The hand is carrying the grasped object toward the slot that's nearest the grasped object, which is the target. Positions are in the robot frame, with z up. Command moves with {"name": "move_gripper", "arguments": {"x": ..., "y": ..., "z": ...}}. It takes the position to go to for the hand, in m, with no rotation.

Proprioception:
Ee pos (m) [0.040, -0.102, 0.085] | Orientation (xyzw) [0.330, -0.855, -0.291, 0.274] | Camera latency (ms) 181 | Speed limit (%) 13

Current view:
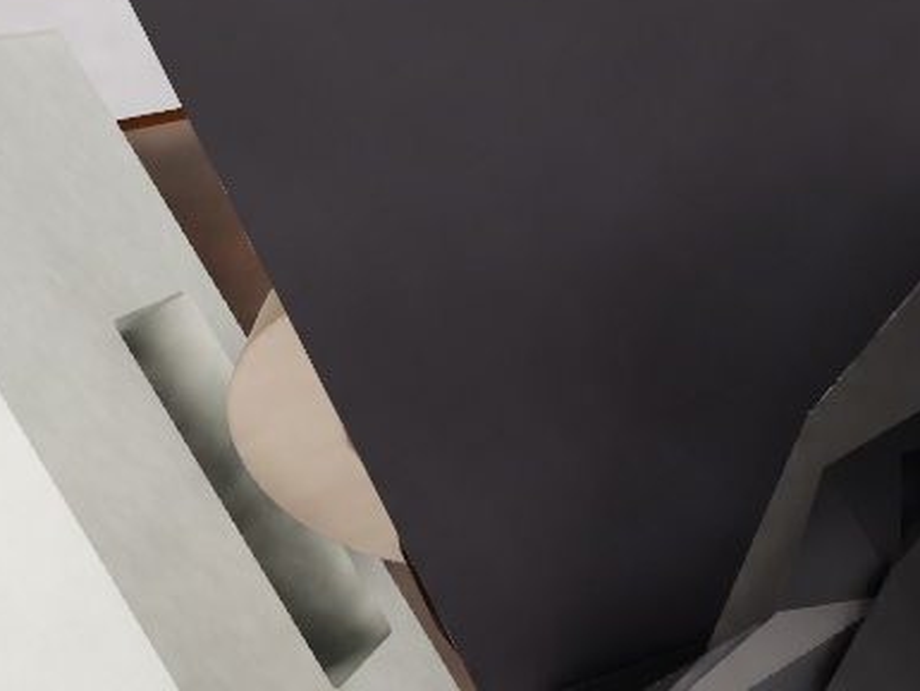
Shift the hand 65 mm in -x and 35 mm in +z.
{"name": "move_gripper", "arguments": {"x": -0.025, "y": -0.102, "z": 0.120}}
